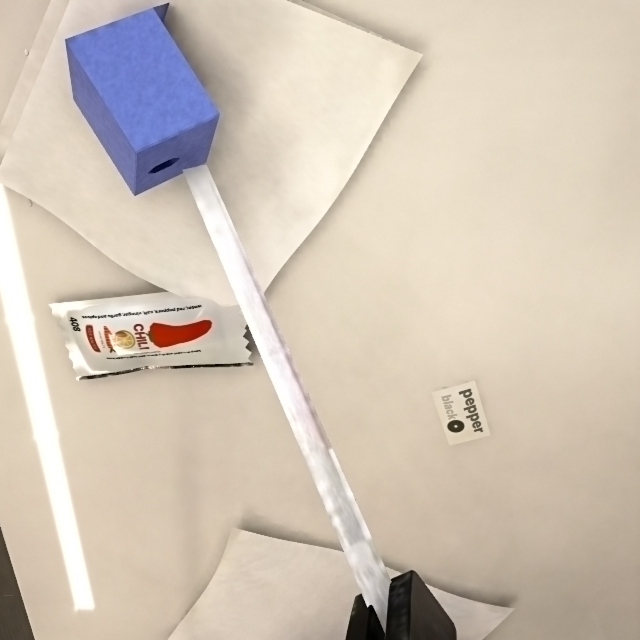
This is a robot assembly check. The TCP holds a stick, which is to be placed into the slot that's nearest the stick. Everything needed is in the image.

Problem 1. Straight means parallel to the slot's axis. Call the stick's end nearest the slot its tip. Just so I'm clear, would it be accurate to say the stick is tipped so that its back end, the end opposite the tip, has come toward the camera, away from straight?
Yes
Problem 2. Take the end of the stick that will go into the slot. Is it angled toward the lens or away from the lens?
Away from the lens
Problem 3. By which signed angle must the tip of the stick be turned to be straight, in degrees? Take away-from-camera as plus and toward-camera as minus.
-20°
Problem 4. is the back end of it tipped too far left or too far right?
left
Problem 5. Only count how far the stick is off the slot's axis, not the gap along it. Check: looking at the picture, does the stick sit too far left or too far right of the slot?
Too far right
